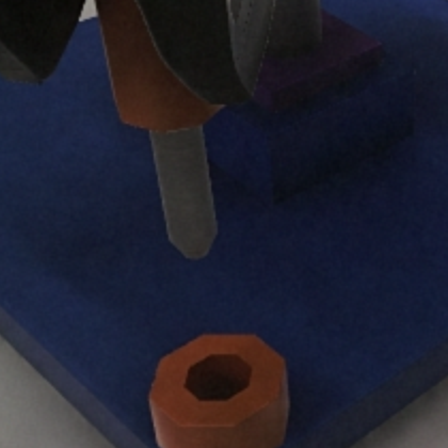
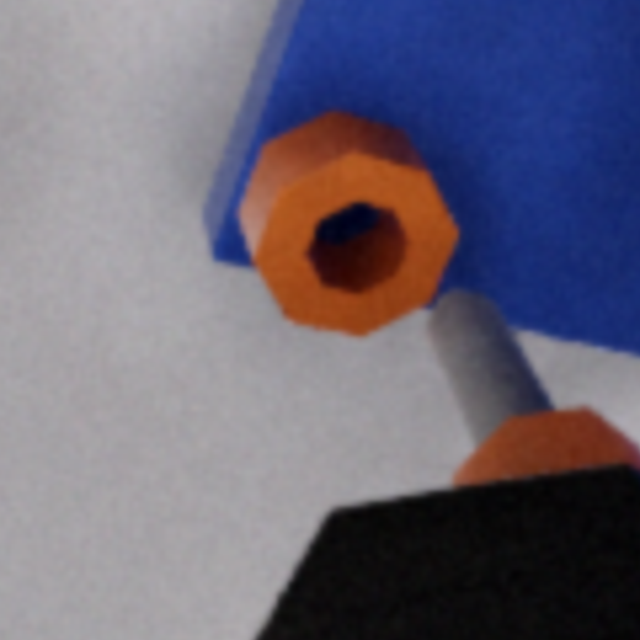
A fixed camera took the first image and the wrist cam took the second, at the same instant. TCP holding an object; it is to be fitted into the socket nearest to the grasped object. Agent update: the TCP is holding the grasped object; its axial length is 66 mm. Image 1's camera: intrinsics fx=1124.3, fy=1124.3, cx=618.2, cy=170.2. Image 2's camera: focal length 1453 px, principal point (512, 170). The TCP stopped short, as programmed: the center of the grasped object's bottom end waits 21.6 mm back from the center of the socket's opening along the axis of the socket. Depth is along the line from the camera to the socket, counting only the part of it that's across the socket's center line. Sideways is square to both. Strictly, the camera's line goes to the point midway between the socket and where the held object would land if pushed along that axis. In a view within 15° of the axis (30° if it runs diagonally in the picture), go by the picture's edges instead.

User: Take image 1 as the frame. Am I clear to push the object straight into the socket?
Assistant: No. Shift the object 6.3 mm toward the camera. Then push it straight in.
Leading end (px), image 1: (196, 252)
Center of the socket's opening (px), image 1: (218, 377)
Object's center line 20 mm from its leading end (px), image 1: (179, 149)
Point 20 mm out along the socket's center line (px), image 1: (206, 286)
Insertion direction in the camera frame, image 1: [-0.12, 0.80, 0.59]
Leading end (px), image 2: (453, 305)
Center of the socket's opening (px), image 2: (358, 248)
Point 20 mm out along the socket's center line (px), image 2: (401, 346)
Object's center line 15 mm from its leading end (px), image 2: (497, 394)
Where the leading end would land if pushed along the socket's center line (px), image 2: (400, 204)
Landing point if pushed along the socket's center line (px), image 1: (210, 350)

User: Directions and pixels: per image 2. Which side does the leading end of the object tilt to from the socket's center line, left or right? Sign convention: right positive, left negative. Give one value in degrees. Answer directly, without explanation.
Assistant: +1
